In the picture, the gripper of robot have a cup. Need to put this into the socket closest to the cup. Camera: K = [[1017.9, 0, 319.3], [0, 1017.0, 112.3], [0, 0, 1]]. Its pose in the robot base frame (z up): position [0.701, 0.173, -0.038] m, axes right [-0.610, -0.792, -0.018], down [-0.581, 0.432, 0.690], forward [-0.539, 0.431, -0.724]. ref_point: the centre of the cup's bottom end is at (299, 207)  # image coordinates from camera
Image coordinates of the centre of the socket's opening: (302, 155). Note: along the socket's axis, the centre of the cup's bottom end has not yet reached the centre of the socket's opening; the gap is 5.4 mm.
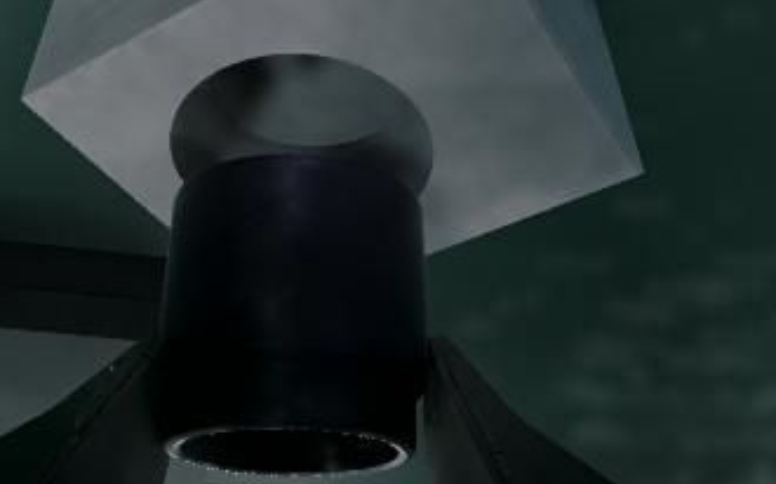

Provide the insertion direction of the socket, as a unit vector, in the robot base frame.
[0.00, 0.00, -1.00]
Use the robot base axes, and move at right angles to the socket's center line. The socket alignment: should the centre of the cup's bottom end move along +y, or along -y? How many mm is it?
3.8 mm -y
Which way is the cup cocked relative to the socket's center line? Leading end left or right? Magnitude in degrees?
1° left
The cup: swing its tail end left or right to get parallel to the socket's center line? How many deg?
1° left
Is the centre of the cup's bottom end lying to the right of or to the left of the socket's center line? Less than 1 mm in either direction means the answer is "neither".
neither
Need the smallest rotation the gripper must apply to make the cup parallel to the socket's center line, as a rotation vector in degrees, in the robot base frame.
[10, 13, 0]
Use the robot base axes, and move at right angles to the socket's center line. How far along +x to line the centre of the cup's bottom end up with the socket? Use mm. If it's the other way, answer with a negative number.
+4.4
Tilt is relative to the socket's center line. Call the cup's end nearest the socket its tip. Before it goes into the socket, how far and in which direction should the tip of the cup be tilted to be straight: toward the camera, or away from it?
17° away from the camera
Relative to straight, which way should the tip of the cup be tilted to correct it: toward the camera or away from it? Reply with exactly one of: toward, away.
away
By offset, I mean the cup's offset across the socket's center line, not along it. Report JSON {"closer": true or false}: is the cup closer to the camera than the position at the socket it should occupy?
{"closer": false}
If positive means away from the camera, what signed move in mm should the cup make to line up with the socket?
-5.8 mm
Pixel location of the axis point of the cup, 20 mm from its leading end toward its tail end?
(295, 337)
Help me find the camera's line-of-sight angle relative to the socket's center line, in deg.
46
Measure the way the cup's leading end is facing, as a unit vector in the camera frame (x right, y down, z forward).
[0.02, -0.87, 0.50]
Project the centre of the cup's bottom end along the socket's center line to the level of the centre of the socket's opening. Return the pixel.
(300, 181)
